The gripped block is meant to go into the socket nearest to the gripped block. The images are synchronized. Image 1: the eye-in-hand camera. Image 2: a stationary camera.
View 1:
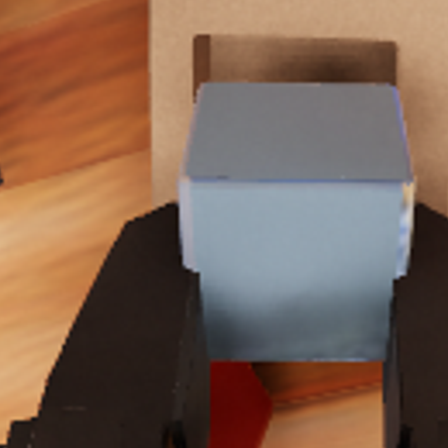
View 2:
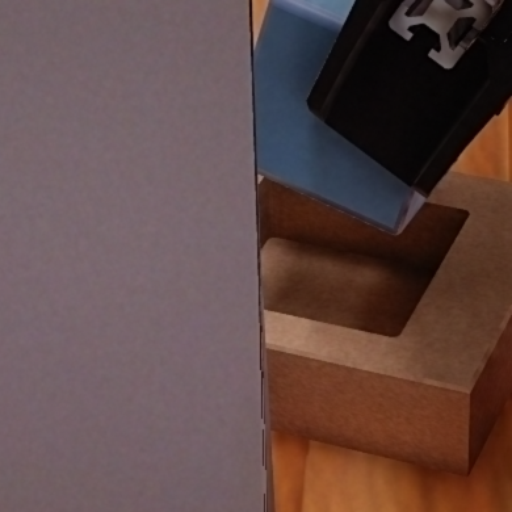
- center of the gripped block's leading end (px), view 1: (297, 166)
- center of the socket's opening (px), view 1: (292, 138)
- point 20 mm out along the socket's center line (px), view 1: (271, 168)
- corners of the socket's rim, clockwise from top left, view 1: (192, 33), (398, 40), (390, 240), (195, 228)
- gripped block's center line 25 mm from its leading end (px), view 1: (296, 260)
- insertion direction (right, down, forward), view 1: [0.09, -0.26, 0.96]
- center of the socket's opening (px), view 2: (329, 250)
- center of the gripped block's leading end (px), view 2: (341, 161)
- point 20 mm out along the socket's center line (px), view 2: (327, 144)
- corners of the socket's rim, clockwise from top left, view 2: (267, 171), (471, 211), (397, 338), (183, 292)
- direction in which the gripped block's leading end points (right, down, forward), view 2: [-0.22, 0.79, 0.57]
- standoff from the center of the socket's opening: 15.0 mm
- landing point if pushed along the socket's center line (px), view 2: (342, 240)
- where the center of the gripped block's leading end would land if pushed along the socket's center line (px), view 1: (311, 143)
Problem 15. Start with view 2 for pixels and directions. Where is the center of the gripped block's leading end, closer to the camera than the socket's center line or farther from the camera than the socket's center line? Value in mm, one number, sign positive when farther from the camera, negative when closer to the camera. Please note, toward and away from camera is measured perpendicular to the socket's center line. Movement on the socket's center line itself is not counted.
2.7
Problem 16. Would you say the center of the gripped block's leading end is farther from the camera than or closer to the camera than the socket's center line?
farther
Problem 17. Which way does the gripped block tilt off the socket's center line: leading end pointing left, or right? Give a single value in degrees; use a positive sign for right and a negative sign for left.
-16.7
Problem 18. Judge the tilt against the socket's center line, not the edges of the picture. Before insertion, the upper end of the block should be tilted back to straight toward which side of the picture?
Left
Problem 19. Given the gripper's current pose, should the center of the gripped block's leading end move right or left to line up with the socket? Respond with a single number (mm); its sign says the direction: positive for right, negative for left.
-2.0
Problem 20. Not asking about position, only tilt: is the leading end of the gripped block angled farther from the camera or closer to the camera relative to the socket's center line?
closer
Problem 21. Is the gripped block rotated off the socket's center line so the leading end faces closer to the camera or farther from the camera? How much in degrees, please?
closer, 2.6 degrees
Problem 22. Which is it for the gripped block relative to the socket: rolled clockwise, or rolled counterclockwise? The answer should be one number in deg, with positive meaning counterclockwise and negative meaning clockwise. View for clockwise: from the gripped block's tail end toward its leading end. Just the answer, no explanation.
-1.1
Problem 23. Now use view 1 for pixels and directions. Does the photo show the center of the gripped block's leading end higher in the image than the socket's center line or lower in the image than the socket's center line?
lower
